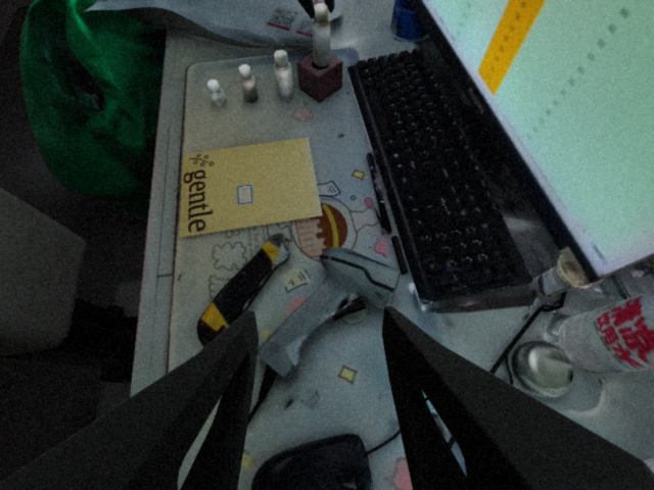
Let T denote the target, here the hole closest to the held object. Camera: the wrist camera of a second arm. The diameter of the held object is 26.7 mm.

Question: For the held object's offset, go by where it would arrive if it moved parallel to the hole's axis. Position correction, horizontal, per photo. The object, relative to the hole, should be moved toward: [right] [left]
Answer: Left
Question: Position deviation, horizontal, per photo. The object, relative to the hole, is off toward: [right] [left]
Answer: Right
